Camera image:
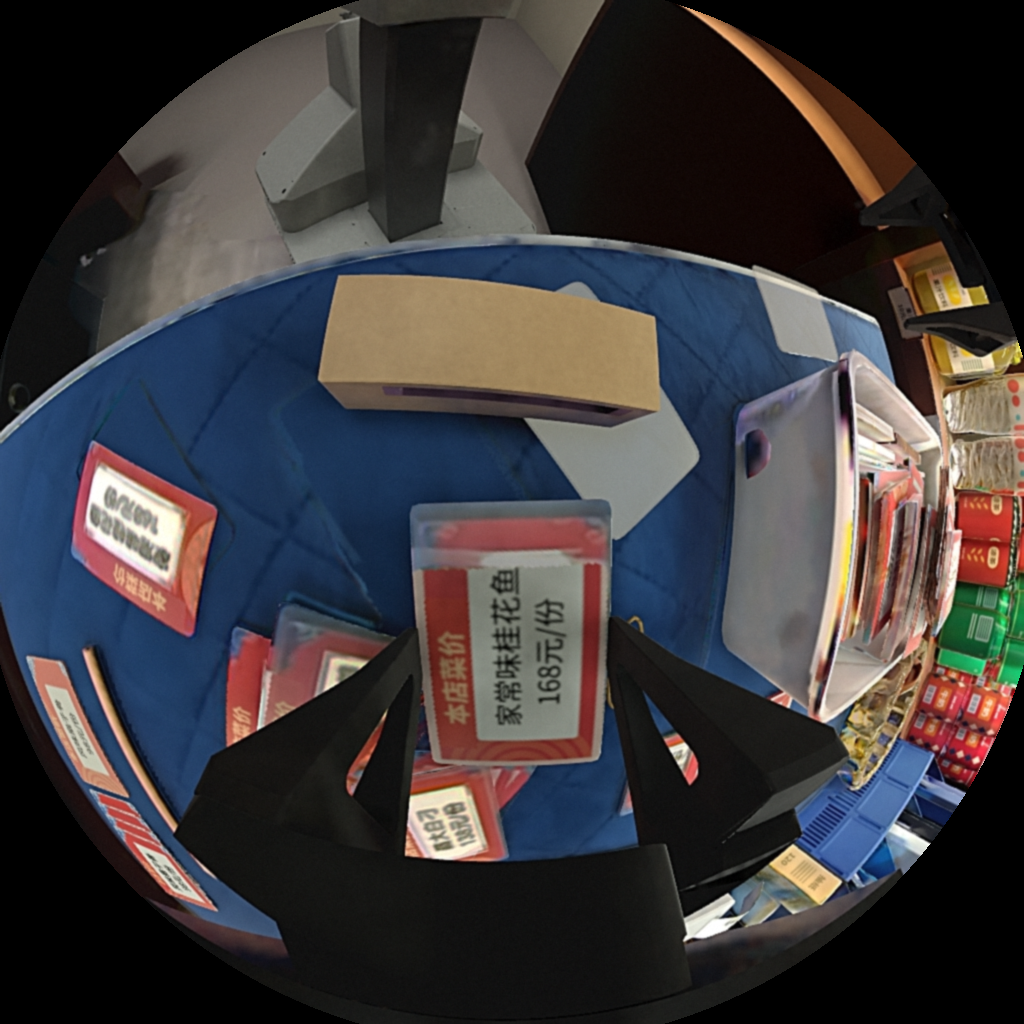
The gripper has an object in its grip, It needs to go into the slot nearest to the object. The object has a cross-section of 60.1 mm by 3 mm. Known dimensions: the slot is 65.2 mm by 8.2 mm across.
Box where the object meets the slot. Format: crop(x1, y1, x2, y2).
crop(270, 210, 850, 790)
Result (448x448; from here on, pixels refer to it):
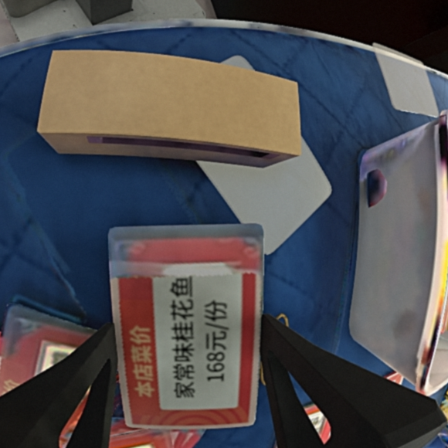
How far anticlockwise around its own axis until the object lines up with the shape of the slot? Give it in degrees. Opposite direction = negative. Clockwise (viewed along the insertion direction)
-13.2
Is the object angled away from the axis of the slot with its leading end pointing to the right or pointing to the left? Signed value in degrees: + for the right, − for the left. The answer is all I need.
-3.6
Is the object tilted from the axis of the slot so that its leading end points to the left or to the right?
Left
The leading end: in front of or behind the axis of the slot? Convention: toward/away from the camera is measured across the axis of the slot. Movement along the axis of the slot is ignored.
Behind
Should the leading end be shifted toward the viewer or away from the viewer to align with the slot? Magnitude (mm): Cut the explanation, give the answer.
Toward, 3.2 mm
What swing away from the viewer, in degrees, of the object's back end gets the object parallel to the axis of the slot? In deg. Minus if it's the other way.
0.8
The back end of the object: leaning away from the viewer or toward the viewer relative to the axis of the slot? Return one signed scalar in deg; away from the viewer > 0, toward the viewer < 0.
-0.8
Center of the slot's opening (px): (188, 145)
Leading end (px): (185, 224)
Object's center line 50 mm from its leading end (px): (188, 348)
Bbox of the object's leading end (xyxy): [109, 223, 261, 226]
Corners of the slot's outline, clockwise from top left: (99, 137), (270, 153), (260, 157), (101, 143)
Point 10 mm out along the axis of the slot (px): (186, 171)
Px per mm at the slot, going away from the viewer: 0.7
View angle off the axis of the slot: 74.6°
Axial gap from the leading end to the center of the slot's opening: 29.8 mm
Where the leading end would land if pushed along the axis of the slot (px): (188, 148)
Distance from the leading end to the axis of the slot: 3.2 mm
